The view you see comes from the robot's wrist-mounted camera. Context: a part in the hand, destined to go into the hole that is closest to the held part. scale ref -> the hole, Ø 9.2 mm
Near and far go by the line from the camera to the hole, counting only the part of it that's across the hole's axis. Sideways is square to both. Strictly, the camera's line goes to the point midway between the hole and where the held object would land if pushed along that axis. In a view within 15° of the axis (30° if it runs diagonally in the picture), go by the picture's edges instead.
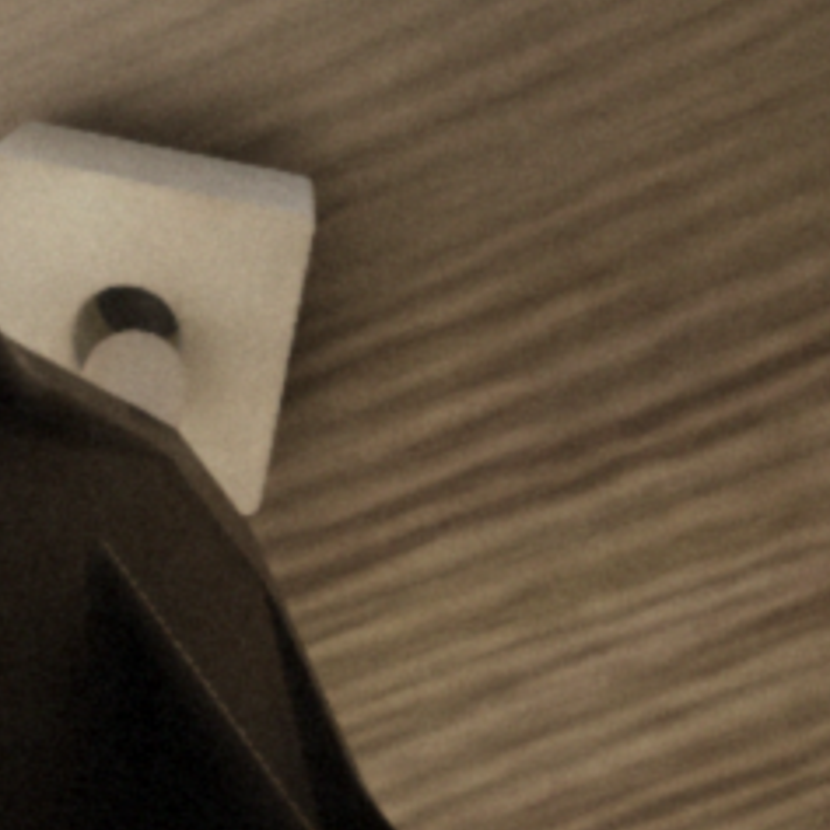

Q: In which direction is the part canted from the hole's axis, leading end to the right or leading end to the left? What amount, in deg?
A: 1.4 deg left
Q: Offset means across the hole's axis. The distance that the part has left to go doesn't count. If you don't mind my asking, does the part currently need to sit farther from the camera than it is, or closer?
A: closer
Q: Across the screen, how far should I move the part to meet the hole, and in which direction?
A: 2.1 mm to the left
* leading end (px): x=135, y=378
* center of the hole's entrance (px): x=125, y=339
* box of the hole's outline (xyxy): [71, 287, 179, 390]
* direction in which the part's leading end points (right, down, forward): [0.05, -0.26, 0.97]
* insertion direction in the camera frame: [0.07, -0.25, 0.97]
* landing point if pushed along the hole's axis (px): x=138, y=369
